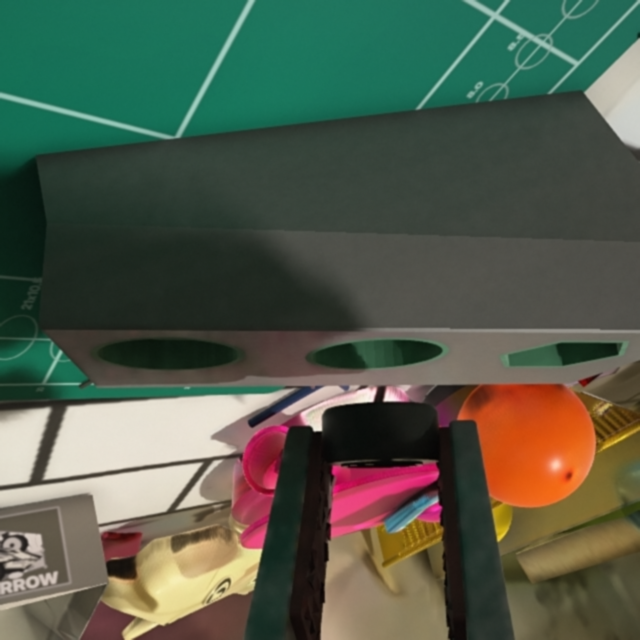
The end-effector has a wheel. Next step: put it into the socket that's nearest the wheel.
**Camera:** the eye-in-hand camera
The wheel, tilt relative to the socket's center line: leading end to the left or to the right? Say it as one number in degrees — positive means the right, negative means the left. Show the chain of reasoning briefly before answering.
Leading end at (379, 409)
10 mm back along its center line: (381, 458)
If it were straight, that would be at (382, 458)
The difference has a component of 0.8 px to the left
At about 4.87 px/mm, that's 0.8 / 4.87 = 0.2 mm
Its tail end leans asin(0.2 / 10) = 1° that way, so its leading end points to the right
So: 1
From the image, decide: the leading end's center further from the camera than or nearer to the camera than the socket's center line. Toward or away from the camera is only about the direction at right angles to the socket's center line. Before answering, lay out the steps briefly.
Leading end at (379, 409), socket at (376, 355)
Gap along the axis ≈ 12.4 mm
Pushed straight in, it lands at (375, 352)
Its miss has a component of 3.3 px nearer to the camera
Scale that way ≈ 0.99 px/mm
Offset = 3.3 / 0.99 = 3.3 mm
So: nearer
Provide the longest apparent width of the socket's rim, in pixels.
131 px
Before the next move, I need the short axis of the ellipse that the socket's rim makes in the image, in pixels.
28 px
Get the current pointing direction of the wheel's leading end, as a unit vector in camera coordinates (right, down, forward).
[-0.02, -0.96, 0.27]
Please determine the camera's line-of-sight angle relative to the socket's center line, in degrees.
78 degrees
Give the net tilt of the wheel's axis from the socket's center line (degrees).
1 degree
